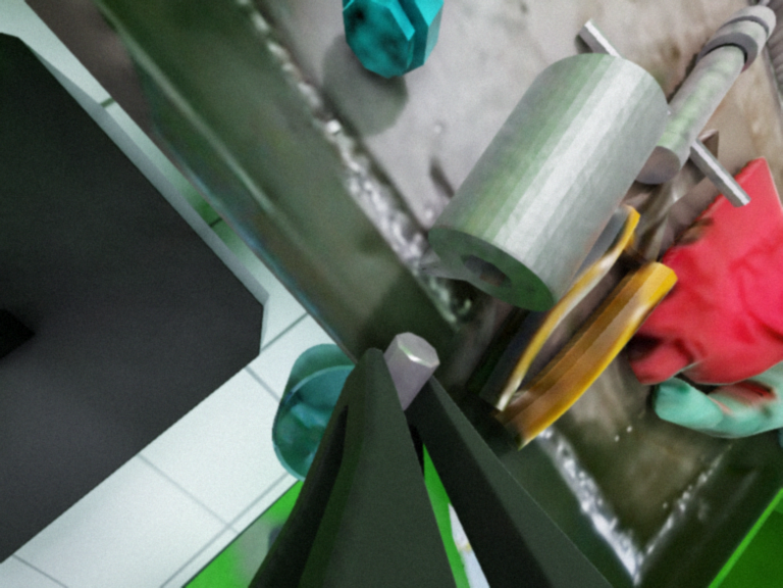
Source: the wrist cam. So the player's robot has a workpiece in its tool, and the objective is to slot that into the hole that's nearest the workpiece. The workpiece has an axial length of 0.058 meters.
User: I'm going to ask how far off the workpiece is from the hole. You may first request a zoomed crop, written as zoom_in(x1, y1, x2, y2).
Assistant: zoom_in(340, 180, 600, 440)
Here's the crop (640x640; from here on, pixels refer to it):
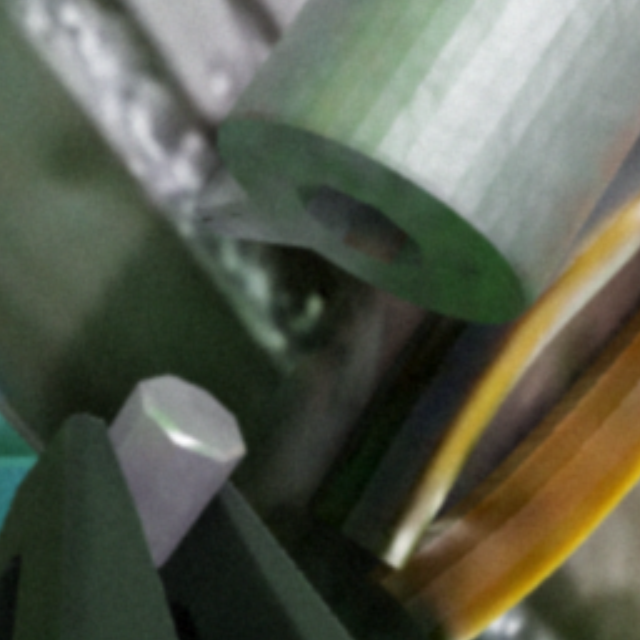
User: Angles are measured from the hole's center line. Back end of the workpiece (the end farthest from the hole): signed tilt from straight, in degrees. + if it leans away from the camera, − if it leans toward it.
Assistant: 26°
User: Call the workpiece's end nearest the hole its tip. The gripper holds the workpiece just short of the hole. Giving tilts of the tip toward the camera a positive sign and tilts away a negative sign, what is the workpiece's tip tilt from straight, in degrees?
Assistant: +26°
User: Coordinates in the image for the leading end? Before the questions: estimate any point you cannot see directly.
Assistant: [195, 411]
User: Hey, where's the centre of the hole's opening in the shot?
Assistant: [358, 226]
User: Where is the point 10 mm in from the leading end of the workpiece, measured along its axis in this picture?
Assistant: [145, 484]
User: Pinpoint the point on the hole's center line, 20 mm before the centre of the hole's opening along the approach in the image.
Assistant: [248, 392]
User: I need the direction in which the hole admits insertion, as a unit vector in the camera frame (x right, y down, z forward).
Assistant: [0.57, -0.82, 0.10]
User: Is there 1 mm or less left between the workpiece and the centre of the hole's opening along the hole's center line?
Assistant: no
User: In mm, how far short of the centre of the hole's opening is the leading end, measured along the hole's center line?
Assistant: 24.5 mm
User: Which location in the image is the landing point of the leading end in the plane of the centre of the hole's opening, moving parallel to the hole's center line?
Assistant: [331, 208]
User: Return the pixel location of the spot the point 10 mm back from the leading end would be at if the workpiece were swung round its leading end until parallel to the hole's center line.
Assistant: [137, 498]
